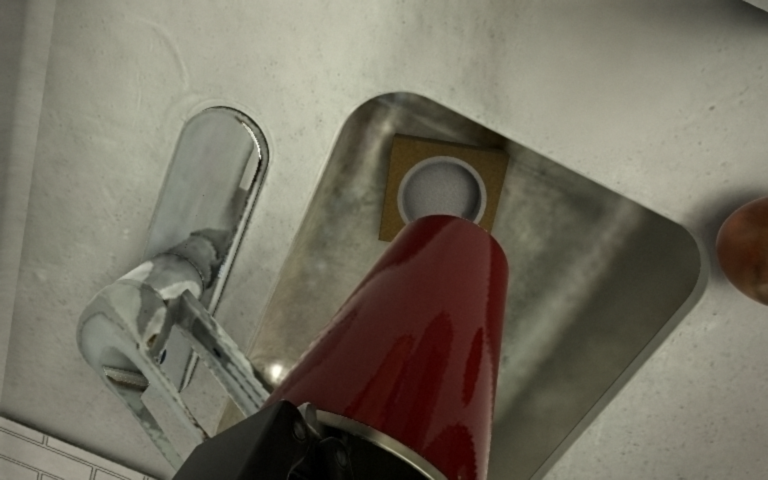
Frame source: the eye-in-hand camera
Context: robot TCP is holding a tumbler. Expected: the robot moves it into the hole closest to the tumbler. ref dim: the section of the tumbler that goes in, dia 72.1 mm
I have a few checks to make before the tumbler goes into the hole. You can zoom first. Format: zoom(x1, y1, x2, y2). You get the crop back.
zoom(260, 10, 730, 480)
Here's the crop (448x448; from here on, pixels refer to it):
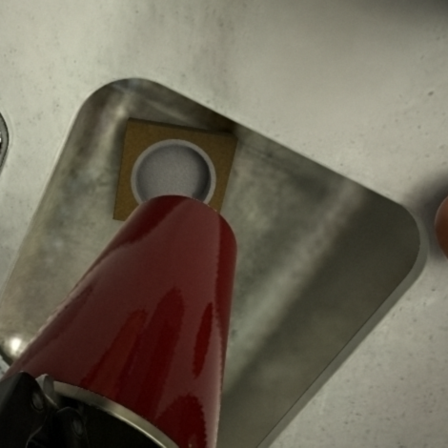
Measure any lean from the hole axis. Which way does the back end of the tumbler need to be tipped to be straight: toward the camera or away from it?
The back end needs to be tipped toward the camera.
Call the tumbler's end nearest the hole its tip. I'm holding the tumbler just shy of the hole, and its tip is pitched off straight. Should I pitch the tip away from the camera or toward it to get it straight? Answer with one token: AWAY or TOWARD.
AWAY
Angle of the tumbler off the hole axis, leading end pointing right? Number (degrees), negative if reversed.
15
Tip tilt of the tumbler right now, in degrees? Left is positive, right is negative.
-15°
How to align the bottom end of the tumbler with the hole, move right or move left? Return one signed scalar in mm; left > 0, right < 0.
2.8
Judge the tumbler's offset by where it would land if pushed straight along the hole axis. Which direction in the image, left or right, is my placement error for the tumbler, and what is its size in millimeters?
Right, 2.8 mm
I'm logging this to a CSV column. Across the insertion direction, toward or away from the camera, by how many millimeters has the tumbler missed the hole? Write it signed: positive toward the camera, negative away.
9.6
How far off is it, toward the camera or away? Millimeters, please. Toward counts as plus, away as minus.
+9.6 mm
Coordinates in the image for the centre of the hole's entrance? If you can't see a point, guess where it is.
(172,181)
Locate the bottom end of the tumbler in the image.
(179,243)
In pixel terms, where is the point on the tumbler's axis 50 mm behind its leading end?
(156,297)
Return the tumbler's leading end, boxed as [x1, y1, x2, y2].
[126, 193, 236, 286]
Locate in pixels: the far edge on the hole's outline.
(174,216)
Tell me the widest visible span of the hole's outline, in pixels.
76 px
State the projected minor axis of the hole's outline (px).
72 px
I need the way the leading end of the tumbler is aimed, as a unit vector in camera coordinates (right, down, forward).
[0.35, -0.52, 0.78]
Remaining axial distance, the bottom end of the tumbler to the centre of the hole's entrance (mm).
Unclear at this size: roughly 148 to 191 mm. A closer look would settle it.
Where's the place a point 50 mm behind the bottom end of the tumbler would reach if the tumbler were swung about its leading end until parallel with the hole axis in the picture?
(181,284)
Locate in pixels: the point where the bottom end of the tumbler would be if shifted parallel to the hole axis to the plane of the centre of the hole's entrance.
(175,171)
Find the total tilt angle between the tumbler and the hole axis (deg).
19°
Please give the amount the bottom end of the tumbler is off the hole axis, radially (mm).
10.0 mm
